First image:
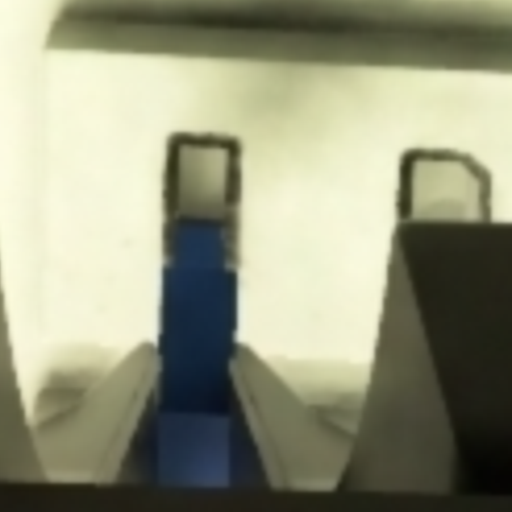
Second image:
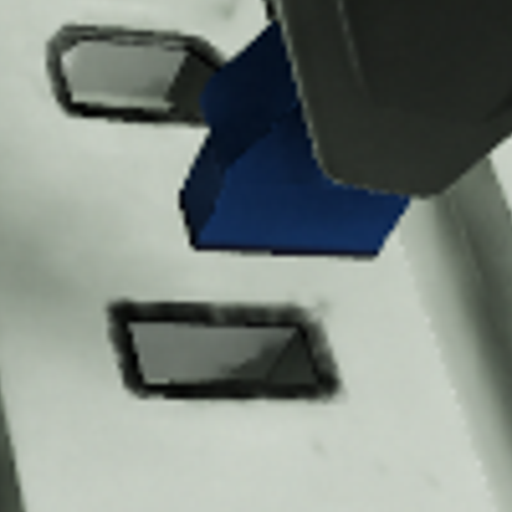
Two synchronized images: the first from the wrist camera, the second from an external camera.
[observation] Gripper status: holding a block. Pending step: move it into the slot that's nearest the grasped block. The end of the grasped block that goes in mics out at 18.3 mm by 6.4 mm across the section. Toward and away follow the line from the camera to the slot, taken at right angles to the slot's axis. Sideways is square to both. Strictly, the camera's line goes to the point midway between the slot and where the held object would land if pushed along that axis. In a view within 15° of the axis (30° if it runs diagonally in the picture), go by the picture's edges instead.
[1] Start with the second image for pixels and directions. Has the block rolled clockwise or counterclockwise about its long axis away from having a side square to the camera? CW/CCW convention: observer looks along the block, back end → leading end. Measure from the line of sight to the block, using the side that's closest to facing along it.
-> counterclockwise
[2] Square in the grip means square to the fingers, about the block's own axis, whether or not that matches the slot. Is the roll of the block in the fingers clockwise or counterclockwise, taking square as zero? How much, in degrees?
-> clockwise, 2°
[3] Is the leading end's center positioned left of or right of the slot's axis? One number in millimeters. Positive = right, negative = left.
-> -1.9
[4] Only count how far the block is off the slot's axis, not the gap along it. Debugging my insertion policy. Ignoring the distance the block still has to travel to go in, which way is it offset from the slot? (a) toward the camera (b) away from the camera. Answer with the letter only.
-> a
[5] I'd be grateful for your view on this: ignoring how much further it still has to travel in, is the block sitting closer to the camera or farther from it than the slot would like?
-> closer
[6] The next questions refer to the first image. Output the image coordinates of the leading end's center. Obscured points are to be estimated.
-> (197, 282)
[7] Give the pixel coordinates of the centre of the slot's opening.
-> (201, 205)
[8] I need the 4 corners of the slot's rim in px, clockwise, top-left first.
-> (178, 145), (228, 148), (224, 264), (174, 261)
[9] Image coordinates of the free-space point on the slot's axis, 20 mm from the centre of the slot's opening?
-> (196, 304)
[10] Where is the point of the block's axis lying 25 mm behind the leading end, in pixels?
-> (193, 442)
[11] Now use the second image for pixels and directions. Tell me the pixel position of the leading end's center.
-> (277, 228)
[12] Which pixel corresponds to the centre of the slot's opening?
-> (226, 351)
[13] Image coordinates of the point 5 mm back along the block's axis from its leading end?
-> (297, 192)
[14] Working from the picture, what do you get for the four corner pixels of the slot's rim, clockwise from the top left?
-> (127, 317), (303, 323), (322, 385), (143, 381)
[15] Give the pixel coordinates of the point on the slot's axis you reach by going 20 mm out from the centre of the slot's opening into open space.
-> (305, 223)
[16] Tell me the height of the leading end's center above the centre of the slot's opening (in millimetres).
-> 19.0 mm
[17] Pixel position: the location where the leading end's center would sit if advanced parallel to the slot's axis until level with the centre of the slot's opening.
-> (203, 351)
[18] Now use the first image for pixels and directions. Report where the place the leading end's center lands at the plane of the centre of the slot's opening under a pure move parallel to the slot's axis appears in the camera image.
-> (201, 190)
